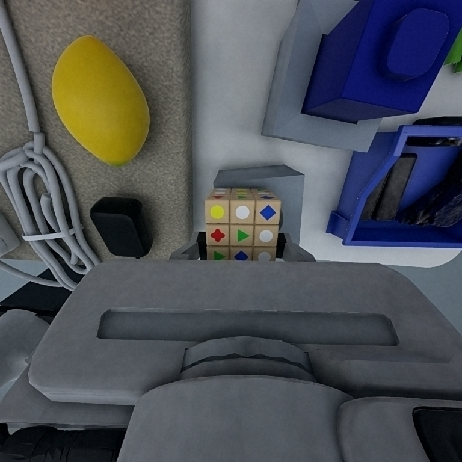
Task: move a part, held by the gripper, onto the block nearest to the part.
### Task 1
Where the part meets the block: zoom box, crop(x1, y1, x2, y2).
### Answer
crop(110, 100, 360, 350)
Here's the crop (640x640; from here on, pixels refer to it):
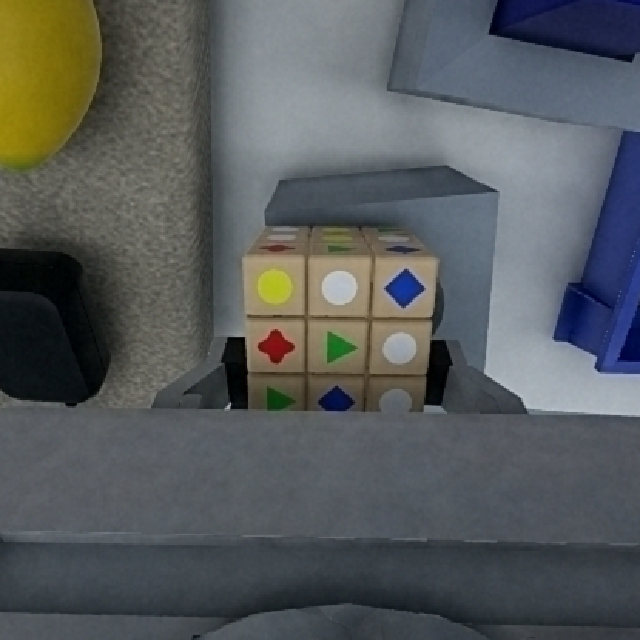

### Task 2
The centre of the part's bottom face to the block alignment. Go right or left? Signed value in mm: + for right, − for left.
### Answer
19.1

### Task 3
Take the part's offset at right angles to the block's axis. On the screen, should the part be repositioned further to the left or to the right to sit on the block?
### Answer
It should be repositioned further to the right.

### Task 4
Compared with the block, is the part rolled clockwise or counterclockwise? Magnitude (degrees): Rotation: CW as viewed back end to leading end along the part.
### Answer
5° clockwise

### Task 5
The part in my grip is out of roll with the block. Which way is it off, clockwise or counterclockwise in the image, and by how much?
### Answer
Clockwise, by 5°.

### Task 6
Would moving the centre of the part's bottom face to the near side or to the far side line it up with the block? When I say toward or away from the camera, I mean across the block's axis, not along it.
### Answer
far side

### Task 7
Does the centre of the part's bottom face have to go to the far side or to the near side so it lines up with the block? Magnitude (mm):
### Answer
12.8 mm to the far side

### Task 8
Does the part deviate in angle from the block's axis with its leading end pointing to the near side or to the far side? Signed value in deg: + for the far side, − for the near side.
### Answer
5

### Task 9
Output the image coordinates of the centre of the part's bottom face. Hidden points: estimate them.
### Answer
[333, 295]

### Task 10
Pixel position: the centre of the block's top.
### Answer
[382, 309]

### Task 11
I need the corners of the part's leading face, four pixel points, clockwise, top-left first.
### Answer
[263, 225], [407, 226], [397, 358], [267, 356]

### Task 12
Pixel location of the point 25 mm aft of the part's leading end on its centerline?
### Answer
[335, 314]

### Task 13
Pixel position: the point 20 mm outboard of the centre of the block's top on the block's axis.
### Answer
[389, 329]

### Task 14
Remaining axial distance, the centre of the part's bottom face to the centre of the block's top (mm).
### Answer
4.2 mm

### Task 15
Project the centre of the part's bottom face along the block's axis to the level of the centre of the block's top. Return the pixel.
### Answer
[333, 291]

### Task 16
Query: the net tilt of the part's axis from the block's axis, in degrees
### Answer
5
